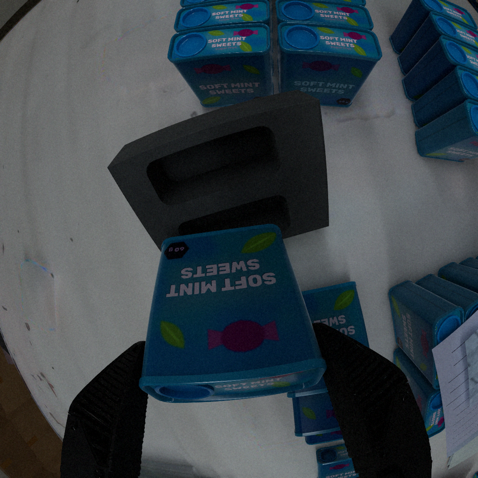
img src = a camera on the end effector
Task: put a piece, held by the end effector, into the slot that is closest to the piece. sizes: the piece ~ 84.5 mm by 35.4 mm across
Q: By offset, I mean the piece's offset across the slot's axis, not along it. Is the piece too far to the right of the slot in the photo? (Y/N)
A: N
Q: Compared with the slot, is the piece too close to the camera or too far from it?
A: Too far
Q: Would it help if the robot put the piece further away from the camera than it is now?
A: No
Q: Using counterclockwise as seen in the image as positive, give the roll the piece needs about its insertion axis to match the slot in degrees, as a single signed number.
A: 10
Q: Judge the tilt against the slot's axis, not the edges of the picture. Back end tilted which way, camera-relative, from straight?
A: Toward the camera.
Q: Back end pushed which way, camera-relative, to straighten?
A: Away from the camera.
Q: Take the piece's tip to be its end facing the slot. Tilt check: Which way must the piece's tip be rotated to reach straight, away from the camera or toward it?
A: The tip must be rotated 4° toward the camera.
